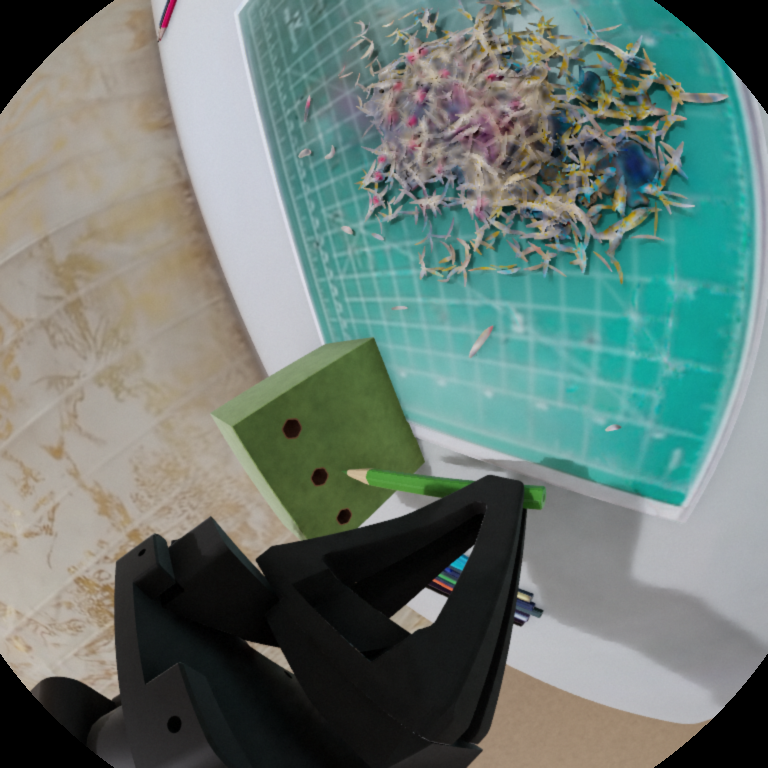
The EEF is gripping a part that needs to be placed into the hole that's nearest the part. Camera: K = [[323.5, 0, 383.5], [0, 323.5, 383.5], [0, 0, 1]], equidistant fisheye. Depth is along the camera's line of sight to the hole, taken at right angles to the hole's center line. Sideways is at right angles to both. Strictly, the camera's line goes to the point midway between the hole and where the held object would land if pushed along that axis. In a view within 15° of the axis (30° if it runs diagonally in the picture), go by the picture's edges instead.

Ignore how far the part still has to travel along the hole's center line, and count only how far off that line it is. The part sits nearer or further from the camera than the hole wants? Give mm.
Further, 4.9 mm.
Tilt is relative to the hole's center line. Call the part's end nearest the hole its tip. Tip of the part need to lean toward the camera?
No
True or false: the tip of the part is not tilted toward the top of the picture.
True
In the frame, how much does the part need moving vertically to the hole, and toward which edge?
7.3 mm, toward the bottom edge
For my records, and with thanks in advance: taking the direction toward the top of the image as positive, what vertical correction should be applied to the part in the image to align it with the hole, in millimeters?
-7.3 mm
